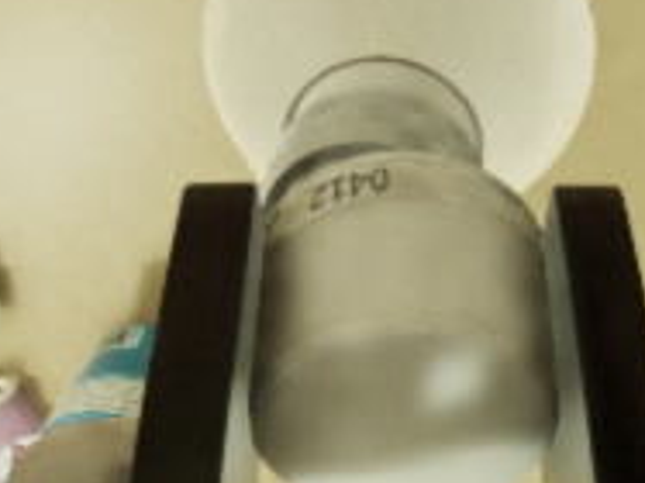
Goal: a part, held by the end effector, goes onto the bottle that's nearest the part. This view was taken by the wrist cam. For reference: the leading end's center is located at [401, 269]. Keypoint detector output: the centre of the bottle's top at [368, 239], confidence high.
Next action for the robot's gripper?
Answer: Swing the part's rear end 5° to the left and 5° nearer to the camera, pivoting on its leading end. Move the part 4.2 mm to the left and 1.1 mm nearer to the camera. Then slide it straight on.
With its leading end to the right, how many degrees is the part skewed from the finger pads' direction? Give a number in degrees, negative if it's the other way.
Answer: 0
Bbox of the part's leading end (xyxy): [255, 149, 546, 367]
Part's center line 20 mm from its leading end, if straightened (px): [387, 395]
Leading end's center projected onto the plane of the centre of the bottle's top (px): [403, 252]
